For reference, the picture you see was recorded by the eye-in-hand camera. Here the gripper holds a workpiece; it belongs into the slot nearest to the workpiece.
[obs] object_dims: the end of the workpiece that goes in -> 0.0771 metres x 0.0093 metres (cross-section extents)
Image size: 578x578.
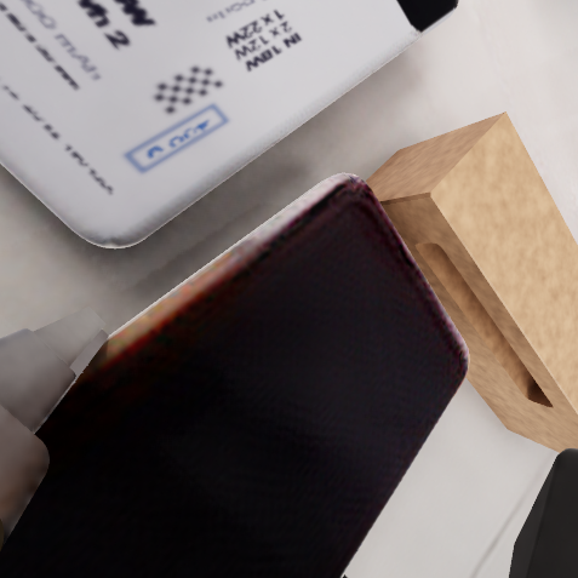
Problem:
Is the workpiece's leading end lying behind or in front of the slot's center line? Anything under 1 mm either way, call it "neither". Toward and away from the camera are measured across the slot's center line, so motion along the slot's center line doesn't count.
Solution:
in front
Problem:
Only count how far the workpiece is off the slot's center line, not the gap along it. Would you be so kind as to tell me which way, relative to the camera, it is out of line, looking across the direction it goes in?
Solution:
Toward the camera
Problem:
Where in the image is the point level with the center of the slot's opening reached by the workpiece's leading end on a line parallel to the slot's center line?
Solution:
x=423, y=258
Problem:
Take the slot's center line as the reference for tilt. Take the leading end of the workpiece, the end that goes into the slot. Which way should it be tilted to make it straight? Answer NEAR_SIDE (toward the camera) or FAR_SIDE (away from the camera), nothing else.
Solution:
NEAR_SIDE
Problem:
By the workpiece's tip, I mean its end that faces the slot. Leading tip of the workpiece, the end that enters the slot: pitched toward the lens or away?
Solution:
Away
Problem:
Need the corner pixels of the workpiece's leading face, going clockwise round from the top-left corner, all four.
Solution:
x=346, y=179, x=363, y=172, x=473, y=349, x=453, y=347
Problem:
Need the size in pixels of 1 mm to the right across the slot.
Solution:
3.1
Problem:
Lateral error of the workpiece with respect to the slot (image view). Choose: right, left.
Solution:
Left
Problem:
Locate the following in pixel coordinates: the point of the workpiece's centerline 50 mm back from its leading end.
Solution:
x=300, y=396
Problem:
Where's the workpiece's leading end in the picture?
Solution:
x=413, y=269
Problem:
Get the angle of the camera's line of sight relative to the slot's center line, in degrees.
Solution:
66 degrees
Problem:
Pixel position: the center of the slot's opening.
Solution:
x=489, y=332
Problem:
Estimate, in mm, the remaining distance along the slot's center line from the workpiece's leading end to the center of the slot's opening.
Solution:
5.2 mm
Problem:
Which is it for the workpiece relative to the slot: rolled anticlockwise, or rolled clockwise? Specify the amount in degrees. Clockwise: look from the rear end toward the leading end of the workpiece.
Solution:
0 degrees
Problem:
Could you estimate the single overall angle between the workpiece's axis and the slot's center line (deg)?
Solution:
10 degrees
